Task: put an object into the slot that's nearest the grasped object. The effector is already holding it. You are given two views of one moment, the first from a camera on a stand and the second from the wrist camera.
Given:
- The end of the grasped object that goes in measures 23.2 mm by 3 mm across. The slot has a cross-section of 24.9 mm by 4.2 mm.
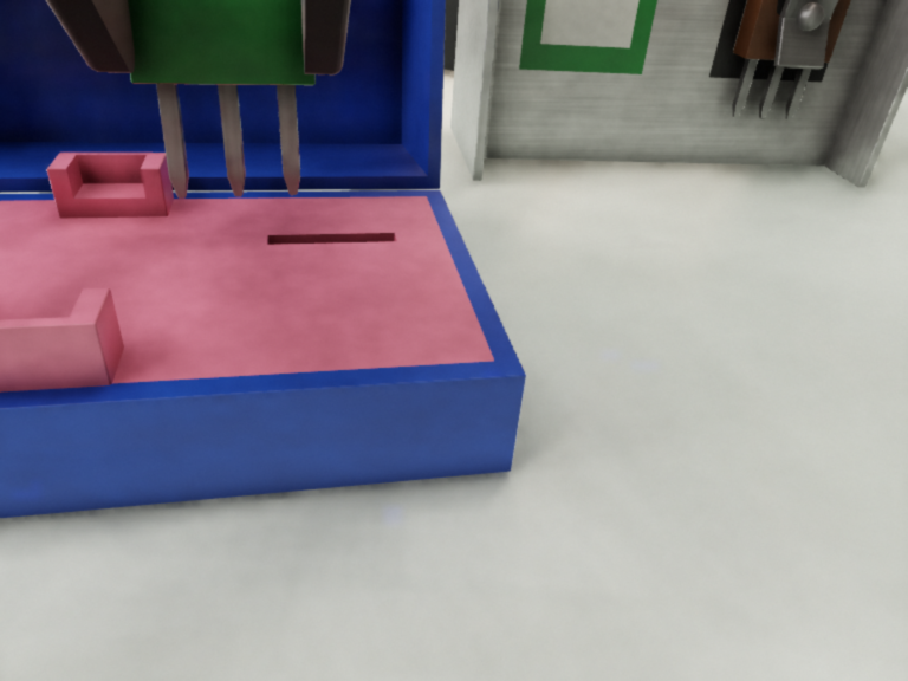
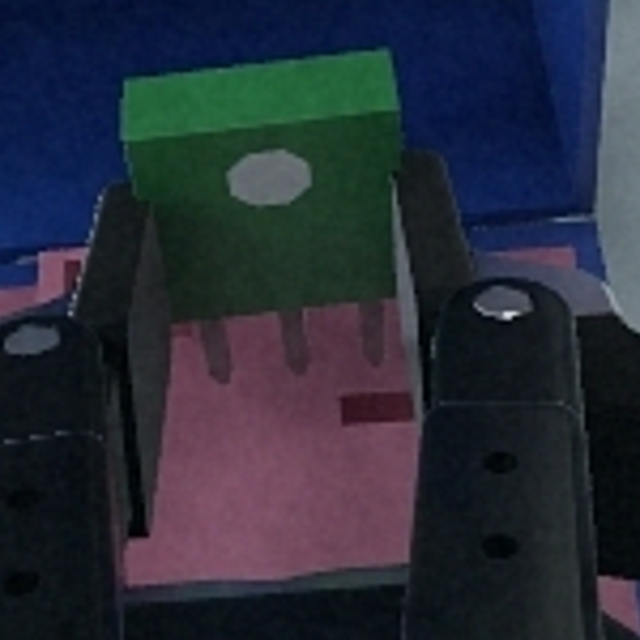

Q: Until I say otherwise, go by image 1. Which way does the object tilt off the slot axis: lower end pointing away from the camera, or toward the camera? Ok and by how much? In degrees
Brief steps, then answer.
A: If it were straight, the object would be seen about 68° from end-on
It's seen about 78° from end-on
Its back end leans 78 - 68 = 10° away from the camera, so its lower end points toward the camera
=> toward, 10°
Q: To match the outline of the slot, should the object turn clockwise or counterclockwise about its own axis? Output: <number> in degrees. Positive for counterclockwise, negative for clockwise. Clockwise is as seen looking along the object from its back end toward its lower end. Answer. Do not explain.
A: -3
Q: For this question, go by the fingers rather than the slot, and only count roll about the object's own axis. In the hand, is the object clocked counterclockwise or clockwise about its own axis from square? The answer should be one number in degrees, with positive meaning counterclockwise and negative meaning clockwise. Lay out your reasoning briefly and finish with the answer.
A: Across its lower end, its midline runs from (177, 198) to (297, 194)
Square in the fingers, that would run from (177, 197) to (297, 195)
So it's rolled about 2° counterclockwise
=> 2
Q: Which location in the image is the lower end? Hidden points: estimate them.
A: (238, 196)
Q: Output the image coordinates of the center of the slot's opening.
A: (333, 238)
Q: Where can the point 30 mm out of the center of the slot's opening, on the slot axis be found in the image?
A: (328, 79)
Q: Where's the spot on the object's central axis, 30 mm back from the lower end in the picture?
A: (220, 20)
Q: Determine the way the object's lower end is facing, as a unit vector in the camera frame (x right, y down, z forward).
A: [-0.02, 0.91, 0.40]
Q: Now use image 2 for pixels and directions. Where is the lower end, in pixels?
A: (299, 372)
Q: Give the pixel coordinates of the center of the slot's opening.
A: (433, 403)
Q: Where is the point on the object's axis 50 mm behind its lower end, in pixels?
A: (262, 117)
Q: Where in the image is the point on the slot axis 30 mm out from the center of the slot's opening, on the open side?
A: (432, 307)
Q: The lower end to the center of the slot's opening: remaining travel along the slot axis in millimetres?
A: 8.0 mm
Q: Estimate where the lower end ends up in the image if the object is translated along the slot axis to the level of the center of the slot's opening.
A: (303, 396)
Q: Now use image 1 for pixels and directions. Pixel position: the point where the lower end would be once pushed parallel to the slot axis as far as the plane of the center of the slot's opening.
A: (242, 235)
